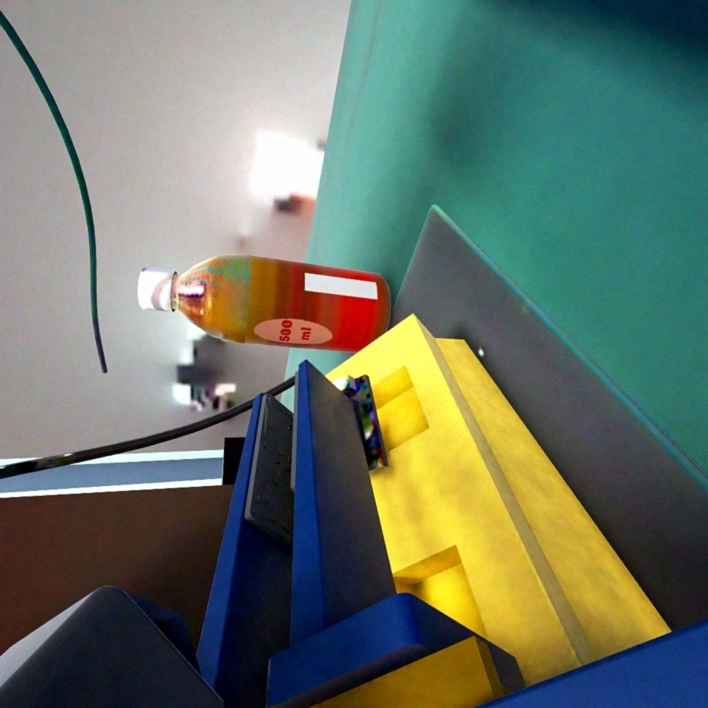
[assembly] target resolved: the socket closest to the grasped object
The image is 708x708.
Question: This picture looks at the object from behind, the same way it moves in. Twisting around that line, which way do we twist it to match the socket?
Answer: Counterclockwise.
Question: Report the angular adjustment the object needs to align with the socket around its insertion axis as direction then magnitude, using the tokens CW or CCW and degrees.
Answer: CCW 11
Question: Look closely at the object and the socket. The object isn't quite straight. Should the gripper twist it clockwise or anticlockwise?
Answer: anticlockwise
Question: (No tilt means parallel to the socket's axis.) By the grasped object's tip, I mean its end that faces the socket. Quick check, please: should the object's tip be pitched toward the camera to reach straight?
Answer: Yes
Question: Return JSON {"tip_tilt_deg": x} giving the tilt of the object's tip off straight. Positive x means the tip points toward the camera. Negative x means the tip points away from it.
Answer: {"tip_tilt_deg": -17}
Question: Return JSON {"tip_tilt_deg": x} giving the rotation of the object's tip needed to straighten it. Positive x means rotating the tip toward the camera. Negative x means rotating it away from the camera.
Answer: {"tip_tilt_deg": 17}
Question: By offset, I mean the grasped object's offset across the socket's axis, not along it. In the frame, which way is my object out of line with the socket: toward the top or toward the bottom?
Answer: bottom
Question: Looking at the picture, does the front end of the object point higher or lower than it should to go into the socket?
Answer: higher
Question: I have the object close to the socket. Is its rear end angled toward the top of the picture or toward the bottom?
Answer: Bottom
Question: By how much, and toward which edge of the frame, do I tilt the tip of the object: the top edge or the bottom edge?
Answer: 8° toward the bottom edge
